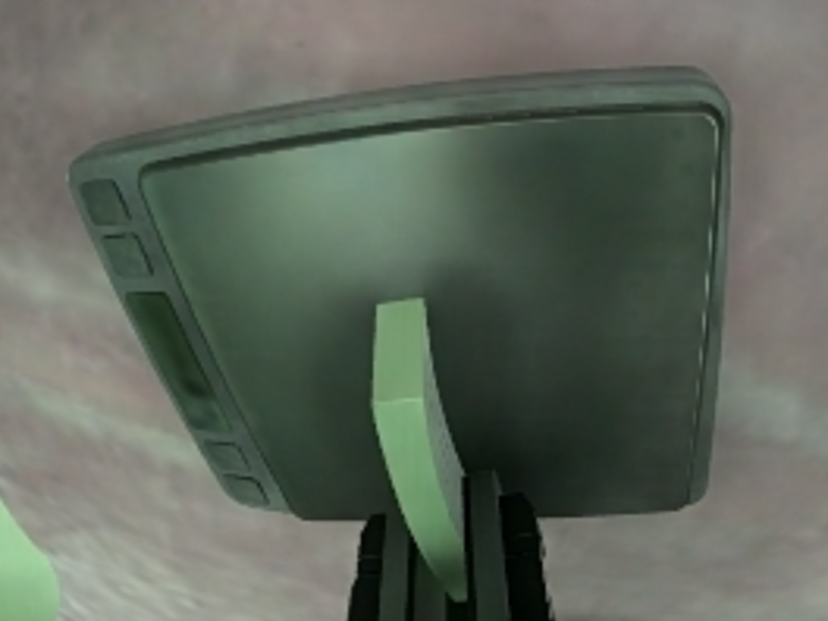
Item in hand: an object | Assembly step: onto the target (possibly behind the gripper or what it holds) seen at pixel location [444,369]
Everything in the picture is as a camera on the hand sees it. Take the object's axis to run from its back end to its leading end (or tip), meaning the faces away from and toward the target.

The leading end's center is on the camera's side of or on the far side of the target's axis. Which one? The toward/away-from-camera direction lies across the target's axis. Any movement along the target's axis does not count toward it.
Far side

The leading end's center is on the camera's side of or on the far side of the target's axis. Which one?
Far side

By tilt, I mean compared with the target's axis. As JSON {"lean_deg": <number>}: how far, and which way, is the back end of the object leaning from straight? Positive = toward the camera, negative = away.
{"lean_deg": -8.0}

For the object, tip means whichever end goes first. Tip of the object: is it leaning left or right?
Left.

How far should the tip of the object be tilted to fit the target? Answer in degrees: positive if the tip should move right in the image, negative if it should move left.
+10.5°
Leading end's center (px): (435, 440)
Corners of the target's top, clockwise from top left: (128, 168), (727, 103), (692, 515), (288, 522)
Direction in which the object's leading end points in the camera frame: [-0.11, -0.75, 0.66]
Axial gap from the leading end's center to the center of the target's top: 10.1 mm
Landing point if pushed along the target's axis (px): (442, 404)
